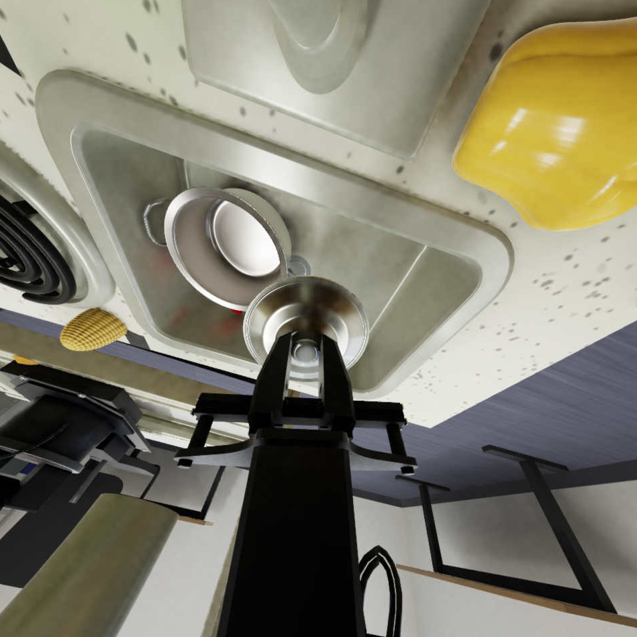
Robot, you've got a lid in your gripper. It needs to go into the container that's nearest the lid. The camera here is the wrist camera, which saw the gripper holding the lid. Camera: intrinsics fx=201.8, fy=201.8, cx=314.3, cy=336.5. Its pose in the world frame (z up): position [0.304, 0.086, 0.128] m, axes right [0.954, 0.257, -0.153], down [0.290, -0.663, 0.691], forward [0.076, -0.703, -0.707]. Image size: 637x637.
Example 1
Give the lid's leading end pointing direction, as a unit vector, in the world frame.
[-0.10, -0.21, -0.97]
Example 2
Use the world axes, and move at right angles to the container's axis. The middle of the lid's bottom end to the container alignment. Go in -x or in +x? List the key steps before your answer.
Move right ≈ -28.0 mm, along [1.00, -0.08, 0.00]
Move away from the camera ≈ 5.9 mm, along [-0.08, -1.00, 0.00]
x: -28.0 × 1.0 + 5.9 × -0.08 = -28.5 mm
Answer: -x
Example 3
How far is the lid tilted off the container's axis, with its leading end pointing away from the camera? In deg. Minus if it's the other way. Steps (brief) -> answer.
Leading end at [306, 336]
10 mm back along its center line: [306, 345]
If it were straight, that would be at [303, 346]
The difference has a component of 2.2 px toward the camera
At about 0.99 px/mm, that's 2.2 / 0.99 = 2.2 mm
Its rear end leans asin(2.2 / 10) = 13° that way, so its leading end points away from the camera
Answer: +13
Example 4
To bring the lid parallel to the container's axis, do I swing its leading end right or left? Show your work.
Leading end at [306, 336]
10 mm back along its center line: [306, 345]
If it were straight, that would be at [303, 346]
The difference has a component of 1.3 px right
At about 1.46 px/mm, that's 1.3 / 1.46 = 0.9 mm
Its rear end leans asin(0.9 / 10) = 5° that way, so its leading end points left
Answer: Right
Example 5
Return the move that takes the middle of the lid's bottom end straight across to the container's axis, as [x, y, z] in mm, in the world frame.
[-28.4, -3.5, 0.0]
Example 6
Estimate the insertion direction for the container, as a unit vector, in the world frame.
[0.00, 0.00, -1.00]
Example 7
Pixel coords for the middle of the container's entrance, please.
[276, 311]
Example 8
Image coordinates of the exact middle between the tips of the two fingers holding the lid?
[306, 345]
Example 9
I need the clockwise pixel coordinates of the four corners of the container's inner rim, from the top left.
[52, 109], [498, 268], [370, 397], [154, 335]
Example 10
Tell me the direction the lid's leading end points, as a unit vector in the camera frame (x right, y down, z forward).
[-0.01, -0.56, 0.83]
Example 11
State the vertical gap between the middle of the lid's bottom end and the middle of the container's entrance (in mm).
20.5 mm
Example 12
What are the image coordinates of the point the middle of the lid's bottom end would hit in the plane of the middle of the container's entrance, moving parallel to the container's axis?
[311, 318]
